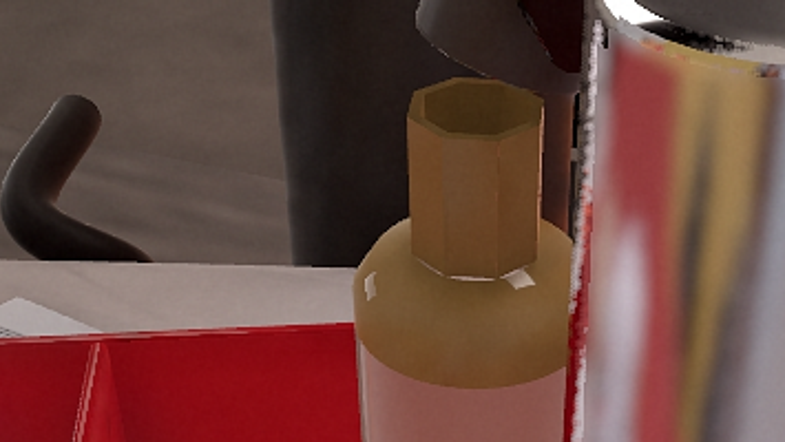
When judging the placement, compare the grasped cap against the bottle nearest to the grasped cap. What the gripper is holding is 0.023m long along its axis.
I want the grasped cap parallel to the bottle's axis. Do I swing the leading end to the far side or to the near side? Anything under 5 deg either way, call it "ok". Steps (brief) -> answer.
If it were straight, the grasped cap would be seen about 65° from end-on
It's seen about 75° from end-on
Its back end leans 75 - 65 = 10° to the far side, so its leading end points to the near side
Answer: Far side

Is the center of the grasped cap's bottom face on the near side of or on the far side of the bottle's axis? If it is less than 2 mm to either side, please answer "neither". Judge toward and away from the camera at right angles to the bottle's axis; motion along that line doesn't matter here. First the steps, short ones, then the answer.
Leading end at (499, 57), bottle at (475, 107)
Gap along the axis ≈ 6.7 mm
Pushed straight on, it lands at (498, 107)
Its miss has a component of 1.0 px to the far side
Scale that way ≈ 3.74 px/mm
Offset = 1.0 / 3.74 = 0.3 mm
Answer: neither

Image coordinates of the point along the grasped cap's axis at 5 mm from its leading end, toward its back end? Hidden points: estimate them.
(513, 19)

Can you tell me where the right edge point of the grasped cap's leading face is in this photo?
(582, 89)

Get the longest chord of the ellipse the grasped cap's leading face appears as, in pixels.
183

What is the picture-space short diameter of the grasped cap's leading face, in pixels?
47

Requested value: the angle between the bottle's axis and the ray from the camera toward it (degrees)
63

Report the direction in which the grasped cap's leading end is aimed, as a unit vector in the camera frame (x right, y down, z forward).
[-0.38, 0.82, 0.43]
